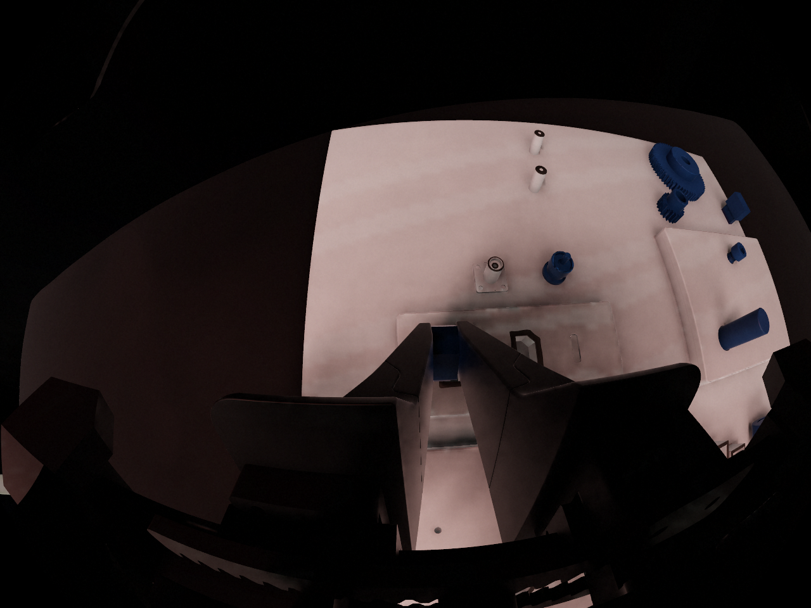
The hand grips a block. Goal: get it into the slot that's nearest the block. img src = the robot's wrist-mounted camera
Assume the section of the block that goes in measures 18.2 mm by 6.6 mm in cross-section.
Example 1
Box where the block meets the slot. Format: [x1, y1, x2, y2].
[400, 310, 500, 410]
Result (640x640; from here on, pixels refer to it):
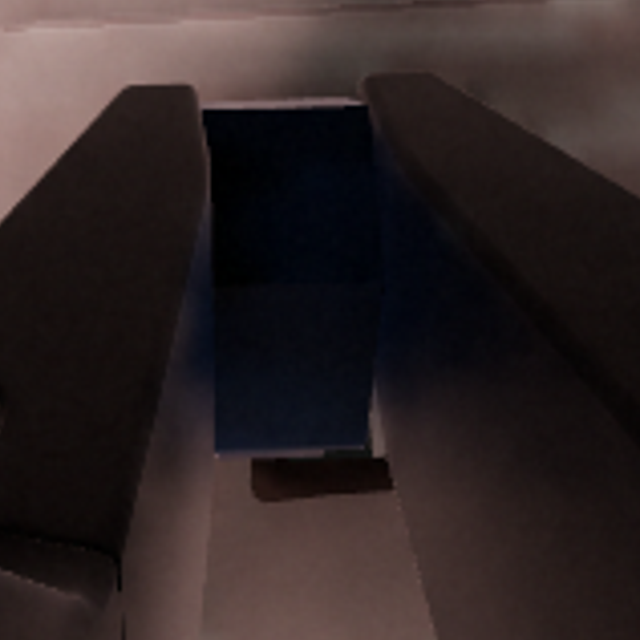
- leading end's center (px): [264, 318]
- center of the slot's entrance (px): [328, 327]
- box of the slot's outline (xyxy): [268, 194, 388, 463]
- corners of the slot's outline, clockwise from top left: [268, 200], [369, 194], [388, 457], [284, 463]
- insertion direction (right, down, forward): [0.07, 0.35, 0.93]
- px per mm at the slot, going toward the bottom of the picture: 13.5
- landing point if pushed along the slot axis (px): [254, 360]
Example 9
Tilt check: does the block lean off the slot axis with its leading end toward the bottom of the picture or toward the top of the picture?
down
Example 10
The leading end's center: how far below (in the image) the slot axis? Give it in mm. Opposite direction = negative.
2.2
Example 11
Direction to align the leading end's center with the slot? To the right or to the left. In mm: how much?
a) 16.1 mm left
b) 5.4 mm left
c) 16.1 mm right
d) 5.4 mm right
d
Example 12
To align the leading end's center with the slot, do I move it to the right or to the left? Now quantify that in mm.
right, 5.4 mm
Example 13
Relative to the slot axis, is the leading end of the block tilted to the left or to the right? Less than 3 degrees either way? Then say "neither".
neither
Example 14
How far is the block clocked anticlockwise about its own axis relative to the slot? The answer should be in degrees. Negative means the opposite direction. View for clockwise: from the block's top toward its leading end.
-1
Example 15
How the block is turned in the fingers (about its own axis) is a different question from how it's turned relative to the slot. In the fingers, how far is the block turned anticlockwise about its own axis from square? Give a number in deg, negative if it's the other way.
-1
